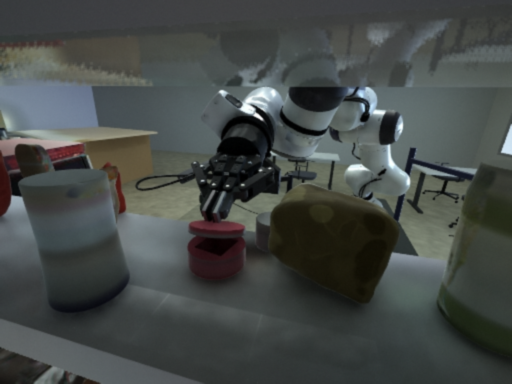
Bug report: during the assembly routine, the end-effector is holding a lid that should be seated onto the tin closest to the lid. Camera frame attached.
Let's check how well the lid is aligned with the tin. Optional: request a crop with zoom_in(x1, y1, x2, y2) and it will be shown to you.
zoom_in(160, 180, 270, 290)
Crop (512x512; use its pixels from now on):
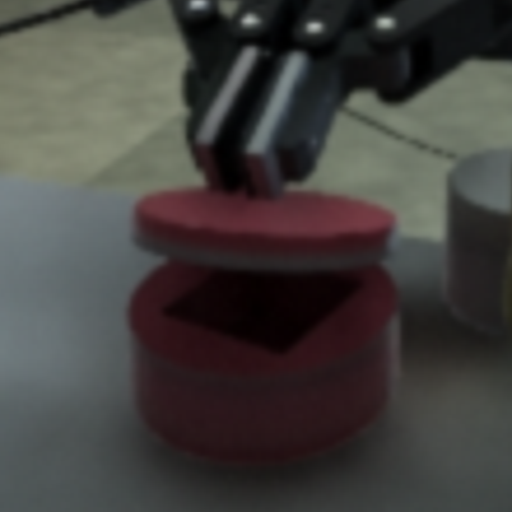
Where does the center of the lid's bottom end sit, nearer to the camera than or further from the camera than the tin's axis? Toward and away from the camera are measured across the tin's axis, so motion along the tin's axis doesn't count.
Further
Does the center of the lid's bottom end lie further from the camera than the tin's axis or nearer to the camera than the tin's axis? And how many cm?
0.65 cm further
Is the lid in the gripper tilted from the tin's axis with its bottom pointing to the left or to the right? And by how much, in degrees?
5.8° left
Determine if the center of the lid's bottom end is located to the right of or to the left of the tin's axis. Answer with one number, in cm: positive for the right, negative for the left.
0.06
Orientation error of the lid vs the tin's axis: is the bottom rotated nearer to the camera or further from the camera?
Nearer
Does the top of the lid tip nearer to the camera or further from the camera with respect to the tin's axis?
Further
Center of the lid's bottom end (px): (266, 240)
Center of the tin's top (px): (265, 297)
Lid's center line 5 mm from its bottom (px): (267, 220)
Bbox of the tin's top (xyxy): [127, 233, 398, 376]
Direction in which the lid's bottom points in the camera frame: [-0.08, 1.00, 0.02]
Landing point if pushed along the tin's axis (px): (267, 283)
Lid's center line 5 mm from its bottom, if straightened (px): (265, 222)
